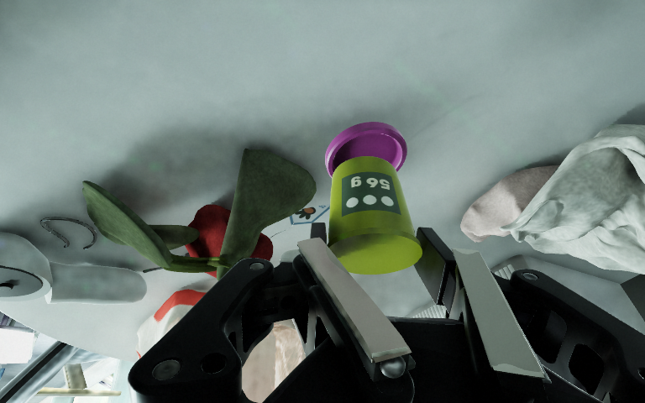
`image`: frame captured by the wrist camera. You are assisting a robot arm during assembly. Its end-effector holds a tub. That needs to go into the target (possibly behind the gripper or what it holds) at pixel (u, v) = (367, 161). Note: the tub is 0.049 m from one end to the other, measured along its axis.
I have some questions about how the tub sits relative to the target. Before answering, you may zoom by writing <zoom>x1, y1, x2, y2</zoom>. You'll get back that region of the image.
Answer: <zoom>250, 120, 440, 310</zoom>
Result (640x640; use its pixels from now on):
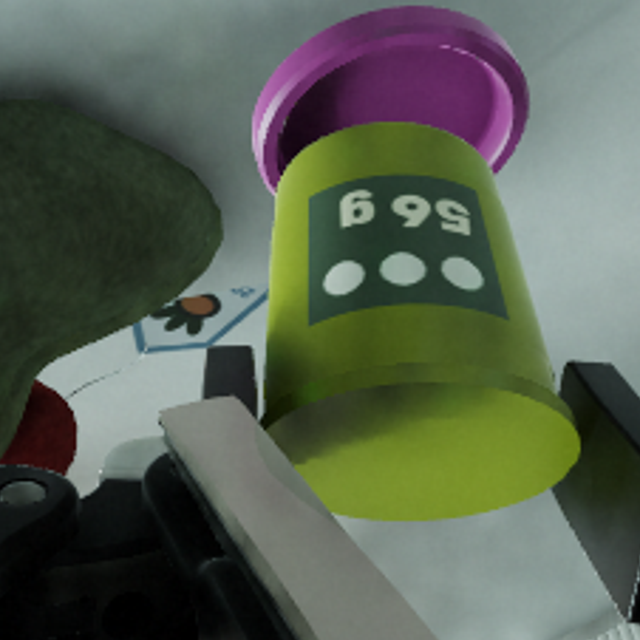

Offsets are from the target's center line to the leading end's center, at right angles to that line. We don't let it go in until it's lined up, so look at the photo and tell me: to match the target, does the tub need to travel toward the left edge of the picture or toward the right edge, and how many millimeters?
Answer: Toward the right edge, 4.4 mm

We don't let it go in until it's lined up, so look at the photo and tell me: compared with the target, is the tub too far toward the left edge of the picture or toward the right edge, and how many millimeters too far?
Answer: Toward the left edge, 4.4 mm

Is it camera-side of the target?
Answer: Yes.

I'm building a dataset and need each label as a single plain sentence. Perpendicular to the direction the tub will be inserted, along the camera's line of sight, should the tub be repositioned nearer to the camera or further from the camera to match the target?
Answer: It should be repositioned further from the camera.

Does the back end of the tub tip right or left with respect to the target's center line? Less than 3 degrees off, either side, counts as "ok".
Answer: Left

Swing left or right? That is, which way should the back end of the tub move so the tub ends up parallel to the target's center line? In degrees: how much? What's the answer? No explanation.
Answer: Right, 10 degrees
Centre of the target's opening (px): (394, 140)
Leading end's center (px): (384, 192)
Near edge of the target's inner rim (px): (369, 54)
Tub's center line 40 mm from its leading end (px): (397, 402)
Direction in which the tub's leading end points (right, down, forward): [0.02, -0.83, 0.56]
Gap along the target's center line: 14.6 mm
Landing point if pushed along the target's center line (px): (366, 133)
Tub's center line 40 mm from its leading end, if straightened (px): (442, 389)
